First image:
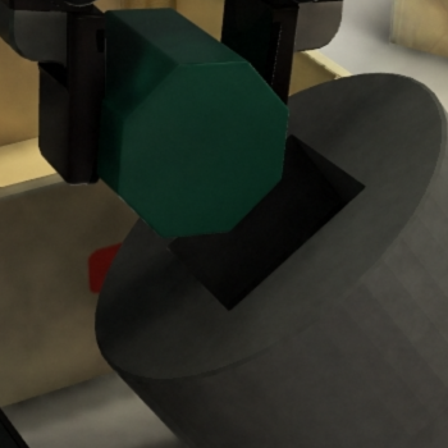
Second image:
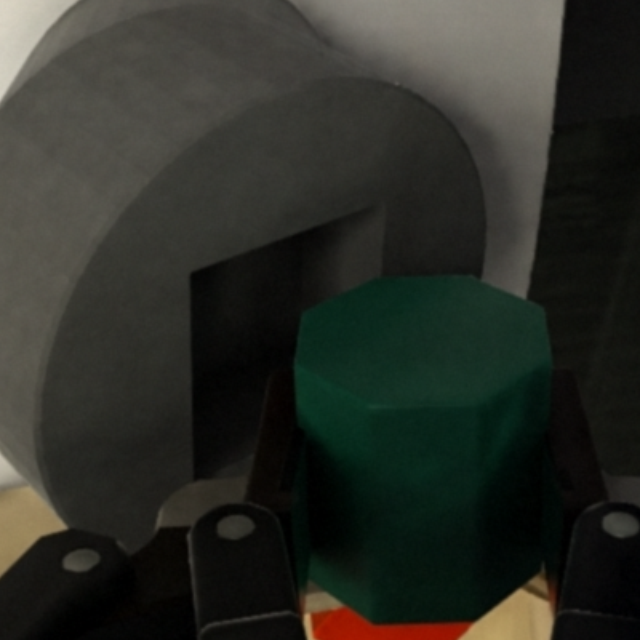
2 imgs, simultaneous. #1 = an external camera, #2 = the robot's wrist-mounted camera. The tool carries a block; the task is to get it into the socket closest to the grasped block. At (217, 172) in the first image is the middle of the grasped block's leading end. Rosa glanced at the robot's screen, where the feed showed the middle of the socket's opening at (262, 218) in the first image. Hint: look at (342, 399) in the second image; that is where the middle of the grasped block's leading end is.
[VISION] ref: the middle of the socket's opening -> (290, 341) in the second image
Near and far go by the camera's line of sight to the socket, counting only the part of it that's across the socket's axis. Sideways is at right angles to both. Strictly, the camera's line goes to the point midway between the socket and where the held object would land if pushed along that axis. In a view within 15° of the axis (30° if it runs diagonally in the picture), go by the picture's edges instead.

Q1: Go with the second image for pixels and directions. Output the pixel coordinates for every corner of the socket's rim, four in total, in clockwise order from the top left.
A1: (187, 271), (386, 201), (373, 398), (193, 482)
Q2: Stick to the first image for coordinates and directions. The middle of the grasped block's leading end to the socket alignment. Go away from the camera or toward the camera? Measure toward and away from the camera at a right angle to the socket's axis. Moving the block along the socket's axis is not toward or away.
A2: toward
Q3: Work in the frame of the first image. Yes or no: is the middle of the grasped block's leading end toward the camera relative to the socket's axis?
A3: no
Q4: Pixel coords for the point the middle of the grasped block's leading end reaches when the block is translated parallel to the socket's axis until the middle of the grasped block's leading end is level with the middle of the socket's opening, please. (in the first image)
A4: (251, 214)
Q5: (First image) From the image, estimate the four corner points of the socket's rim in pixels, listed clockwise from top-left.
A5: (164, 246), (291, 134), (368, 186), (229, 311)
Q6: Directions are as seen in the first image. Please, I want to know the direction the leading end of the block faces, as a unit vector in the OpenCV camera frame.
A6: [0.56, 0.59, 0.59]
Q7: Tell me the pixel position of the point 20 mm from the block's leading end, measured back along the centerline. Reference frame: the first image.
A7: (163, 114)
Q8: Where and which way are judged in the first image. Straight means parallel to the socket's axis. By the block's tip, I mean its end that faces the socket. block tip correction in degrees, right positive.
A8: -3
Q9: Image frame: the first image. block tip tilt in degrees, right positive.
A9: 3
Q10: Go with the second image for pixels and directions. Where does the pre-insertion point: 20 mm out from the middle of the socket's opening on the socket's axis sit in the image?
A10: (366, 399)
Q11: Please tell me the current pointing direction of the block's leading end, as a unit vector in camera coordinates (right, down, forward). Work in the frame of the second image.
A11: [-0.71, -0.32, 0.62]
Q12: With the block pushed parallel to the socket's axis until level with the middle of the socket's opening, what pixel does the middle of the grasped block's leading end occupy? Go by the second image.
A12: (293, 361)
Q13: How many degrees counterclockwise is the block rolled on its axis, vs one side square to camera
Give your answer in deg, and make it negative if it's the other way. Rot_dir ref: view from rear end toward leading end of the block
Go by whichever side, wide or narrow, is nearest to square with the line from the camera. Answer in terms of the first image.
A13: 4
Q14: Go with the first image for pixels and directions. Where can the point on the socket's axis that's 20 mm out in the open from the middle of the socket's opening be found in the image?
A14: (209, 154)
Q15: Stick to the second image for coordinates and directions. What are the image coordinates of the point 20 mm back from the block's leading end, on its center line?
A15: (429, 448)
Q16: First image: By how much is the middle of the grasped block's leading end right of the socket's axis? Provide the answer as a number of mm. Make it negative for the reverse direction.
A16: -1.2
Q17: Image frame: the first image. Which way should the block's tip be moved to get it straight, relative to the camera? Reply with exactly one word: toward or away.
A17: toward
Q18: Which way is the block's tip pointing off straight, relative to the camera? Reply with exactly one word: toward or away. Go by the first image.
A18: away
